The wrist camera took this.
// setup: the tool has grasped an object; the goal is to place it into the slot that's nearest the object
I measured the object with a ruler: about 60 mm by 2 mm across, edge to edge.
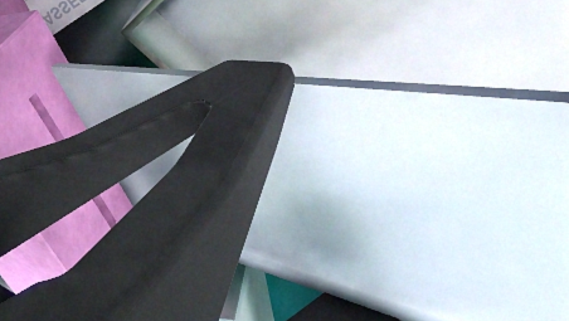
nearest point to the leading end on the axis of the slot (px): (101, 182)
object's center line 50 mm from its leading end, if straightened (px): (269, 162)

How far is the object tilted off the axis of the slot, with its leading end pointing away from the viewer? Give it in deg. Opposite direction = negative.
7

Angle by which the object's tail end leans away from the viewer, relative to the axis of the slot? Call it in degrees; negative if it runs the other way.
-7

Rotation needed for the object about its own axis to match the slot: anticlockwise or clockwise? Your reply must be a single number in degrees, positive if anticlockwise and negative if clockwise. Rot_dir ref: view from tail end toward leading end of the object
1

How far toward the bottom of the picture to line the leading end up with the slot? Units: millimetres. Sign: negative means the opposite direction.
8.1

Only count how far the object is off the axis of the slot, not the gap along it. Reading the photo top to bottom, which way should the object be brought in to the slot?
Toward the bottom
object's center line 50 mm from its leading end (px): (249, 185)
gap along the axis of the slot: 6.0 mm
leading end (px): (104, 152)
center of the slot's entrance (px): (85, 180)
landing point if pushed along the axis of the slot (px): (88, 151)
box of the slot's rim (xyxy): [28, 91, 134, 257]
